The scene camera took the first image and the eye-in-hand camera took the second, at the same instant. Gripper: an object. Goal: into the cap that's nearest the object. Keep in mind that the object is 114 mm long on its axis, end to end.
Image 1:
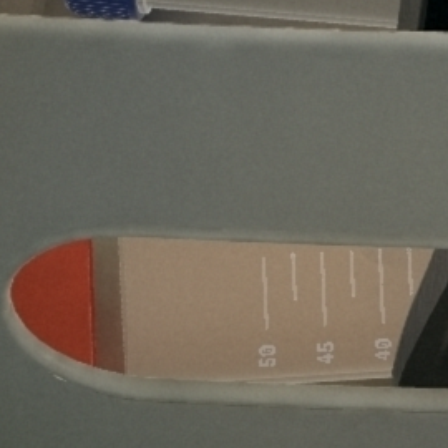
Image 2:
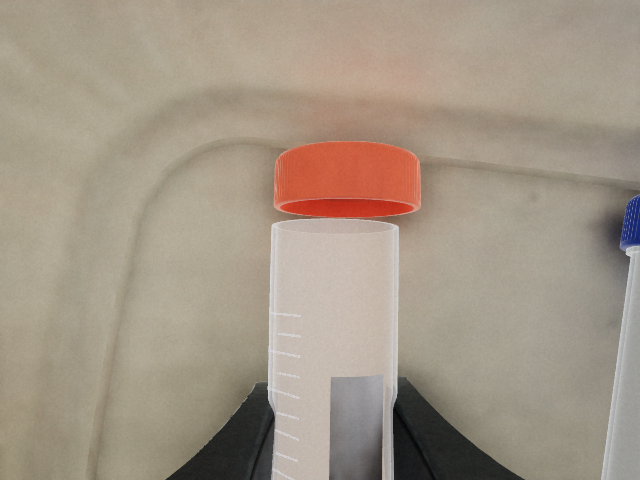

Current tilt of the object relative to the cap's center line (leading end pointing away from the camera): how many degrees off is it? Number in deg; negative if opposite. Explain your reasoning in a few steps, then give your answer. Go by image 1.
If it were straight, the object would be seen about 90° from end-on
It's seen about 89° from end-on
Its back end leans 90 - 89 = 1° closer to the camera, so its leading end points farther from the camera
So: +1
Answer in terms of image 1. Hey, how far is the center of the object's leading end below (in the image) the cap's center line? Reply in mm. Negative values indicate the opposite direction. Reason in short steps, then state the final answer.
Leading end at [123, 290], cap at [91, 285]
Gap along the axis ≈ 4.6 mm
Pushed straight in, it lands at [91, 292]
Its miss has a component of 7.0 px down in the image
Scale that way ≈ 6.85 px/mm
Offset = 7.0 / 6.85 = 1.0 mm
So: +1.0
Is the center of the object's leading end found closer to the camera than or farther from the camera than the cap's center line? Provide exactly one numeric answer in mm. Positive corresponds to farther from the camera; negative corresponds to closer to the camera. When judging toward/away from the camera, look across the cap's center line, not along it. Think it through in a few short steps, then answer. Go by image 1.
Image 1: leading end at [123, 290], cap at [91, 285]
Image 2: leading end at [334, 227], cap at [346, 209]
Let g be the gap along the axis, d the offset away from image 1's camera, and s the offset downward in image 1
s ≈ 1.0 mm
In image 1 it looks 4.5 mm out along the axis: 1.0 g + 0.02 d = 4.5
In image 2 it looks -2.7 mm across the axis (right is positive): 0.66 d - 0.75 s = -2.7
Solving: g = 4.6 mm, d = -3.0 mm
So: -3.0
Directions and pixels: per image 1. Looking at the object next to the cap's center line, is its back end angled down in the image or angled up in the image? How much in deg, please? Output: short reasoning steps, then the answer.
Leading end at [123, 290]
30 mm back along its center line: [328, 280]
If it were straight, that would be at [328, 283]
The difference has a component of 2.8 px up in the image
At about 6.81 px/mm, that's 2.8 / 6.81 = 0.4 mm
Its back end leans asin(0.4 / 30) = 1° that way, so its leading end points down in the image
So: up, 1°
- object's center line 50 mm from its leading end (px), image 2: [331, 446]
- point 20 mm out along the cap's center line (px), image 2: [345, 292]
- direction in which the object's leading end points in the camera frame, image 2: [0.02, -1.00, 0.09]
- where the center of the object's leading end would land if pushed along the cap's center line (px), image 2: [335, 208]
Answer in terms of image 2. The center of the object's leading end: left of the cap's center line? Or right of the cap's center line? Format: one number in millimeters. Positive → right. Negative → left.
-2.7
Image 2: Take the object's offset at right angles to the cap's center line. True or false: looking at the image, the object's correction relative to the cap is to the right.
True
